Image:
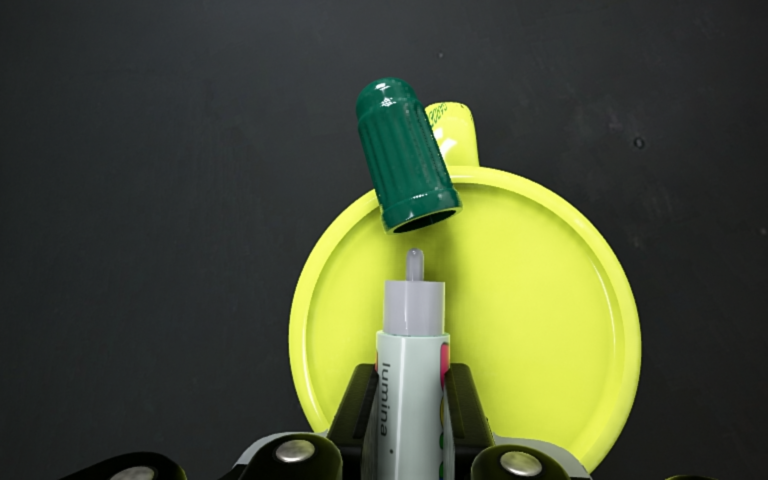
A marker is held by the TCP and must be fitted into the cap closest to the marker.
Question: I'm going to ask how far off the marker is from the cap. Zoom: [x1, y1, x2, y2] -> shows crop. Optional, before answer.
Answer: [270, 130, 620, 480]
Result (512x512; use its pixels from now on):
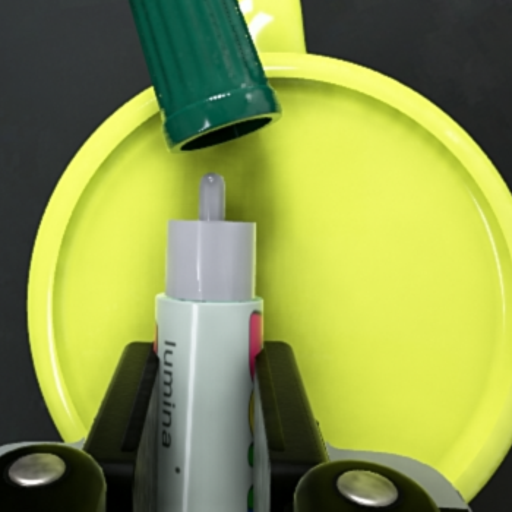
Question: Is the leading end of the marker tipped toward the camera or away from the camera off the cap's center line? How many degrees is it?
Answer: 0 degrees
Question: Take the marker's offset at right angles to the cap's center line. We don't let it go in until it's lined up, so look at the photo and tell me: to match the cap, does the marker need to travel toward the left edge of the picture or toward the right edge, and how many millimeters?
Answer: Toward the right edge, 3.8 mm
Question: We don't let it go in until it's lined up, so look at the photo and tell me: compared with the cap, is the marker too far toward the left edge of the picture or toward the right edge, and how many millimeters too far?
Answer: Toward the left edge, 3.8 mm
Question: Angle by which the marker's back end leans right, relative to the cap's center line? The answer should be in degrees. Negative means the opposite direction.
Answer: -19
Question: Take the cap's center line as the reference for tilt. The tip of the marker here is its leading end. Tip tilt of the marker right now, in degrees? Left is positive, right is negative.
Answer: -19°
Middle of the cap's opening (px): [225, 134]
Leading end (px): [212, 172]
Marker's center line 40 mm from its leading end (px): [207, 443]
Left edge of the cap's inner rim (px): [179, 149]
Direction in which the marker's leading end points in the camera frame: [0.02, -0.99, 0.11]
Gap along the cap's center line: 4.9 mm
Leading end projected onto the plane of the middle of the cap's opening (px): [202, 142]
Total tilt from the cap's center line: 19 degrees
